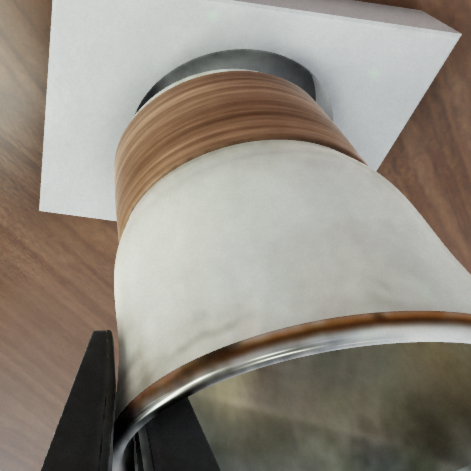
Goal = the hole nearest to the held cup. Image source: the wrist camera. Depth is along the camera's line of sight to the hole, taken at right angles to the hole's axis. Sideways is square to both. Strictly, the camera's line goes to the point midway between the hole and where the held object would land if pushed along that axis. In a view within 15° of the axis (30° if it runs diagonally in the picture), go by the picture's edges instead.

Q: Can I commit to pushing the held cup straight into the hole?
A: Not yet. Tilt the held cup's rear end 4° left and 3° toward the camera, pivoting on its leading end. Move the held cup 5.7 mm right and 5.7 mm away from the camera. Then slide it straight in.
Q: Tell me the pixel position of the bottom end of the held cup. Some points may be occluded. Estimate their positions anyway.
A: (214, 152)
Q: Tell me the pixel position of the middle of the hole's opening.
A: (228, 140)
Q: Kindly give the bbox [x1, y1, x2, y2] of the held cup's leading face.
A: [119, 67, 312, 218]
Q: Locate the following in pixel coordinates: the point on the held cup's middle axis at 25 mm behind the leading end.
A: (235, 206)
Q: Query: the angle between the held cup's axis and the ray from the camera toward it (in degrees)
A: 42°
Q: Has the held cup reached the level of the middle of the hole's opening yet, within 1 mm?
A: No
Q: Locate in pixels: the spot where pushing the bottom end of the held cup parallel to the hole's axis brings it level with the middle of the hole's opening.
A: (209, 132)
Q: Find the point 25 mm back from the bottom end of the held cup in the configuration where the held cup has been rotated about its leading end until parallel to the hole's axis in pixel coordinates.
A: (228, 205)
